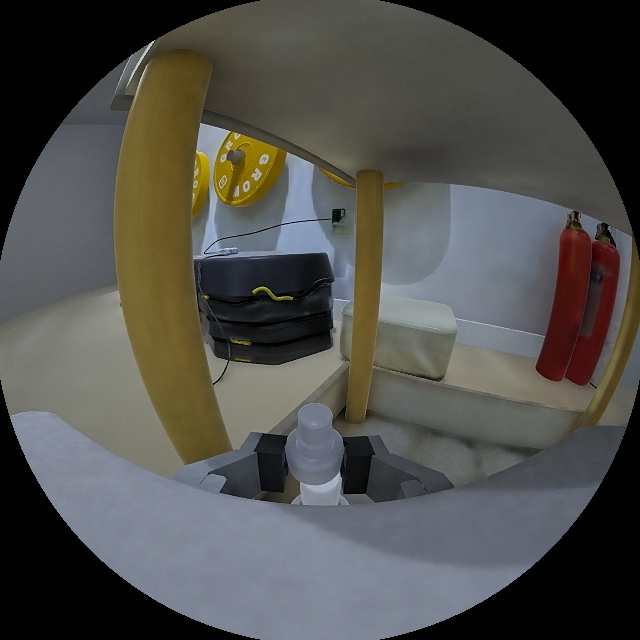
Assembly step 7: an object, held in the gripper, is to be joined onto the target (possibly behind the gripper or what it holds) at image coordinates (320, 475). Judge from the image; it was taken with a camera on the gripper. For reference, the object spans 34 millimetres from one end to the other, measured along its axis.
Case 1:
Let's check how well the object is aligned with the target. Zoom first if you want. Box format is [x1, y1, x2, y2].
[230, 370, 380, 520]
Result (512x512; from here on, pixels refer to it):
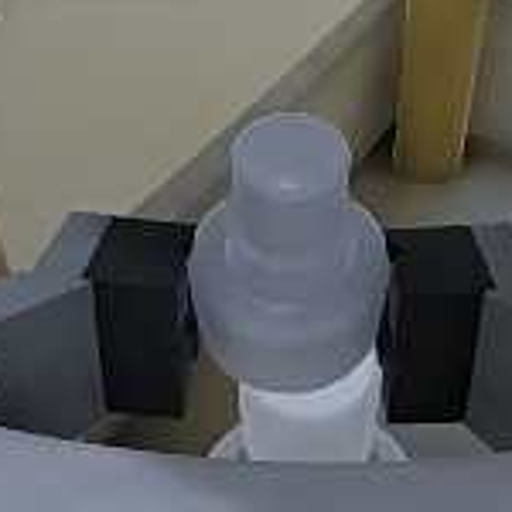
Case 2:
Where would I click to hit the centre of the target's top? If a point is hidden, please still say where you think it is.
(309, 361)
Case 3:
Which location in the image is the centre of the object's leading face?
(288, 314)
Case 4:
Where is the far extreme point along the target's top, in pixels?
(309, 309)
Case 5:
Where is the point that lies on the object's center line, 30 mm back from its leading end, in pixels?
(290, 175)
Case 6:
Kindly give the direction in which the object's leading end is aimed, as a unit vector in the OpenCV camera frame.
[-0.02, 0.89, 0.46]
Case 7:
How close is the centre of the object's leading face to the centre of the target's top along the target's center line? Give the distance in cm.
0.38 cm
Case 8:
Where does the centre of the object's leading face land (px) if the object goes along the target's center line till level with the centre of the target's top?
(288, 330)
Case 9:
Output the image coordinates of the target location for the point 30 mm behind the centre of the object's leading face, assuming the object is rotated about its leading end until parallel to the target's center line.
(286, 141)
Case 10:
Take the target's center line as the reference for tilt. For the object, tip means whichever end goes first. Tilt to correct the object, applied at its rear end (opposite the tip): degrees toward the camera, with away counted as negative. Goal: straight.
-8°
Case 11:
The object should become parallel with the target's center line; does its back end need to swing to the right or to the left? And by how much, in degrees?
left, 1 degree
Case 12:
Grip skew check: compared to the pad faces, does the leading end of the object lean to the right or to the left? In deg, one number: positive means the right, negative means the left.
0
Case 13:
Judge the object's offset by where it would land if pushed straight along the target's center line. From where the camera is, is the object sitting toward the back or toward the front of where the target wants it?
back
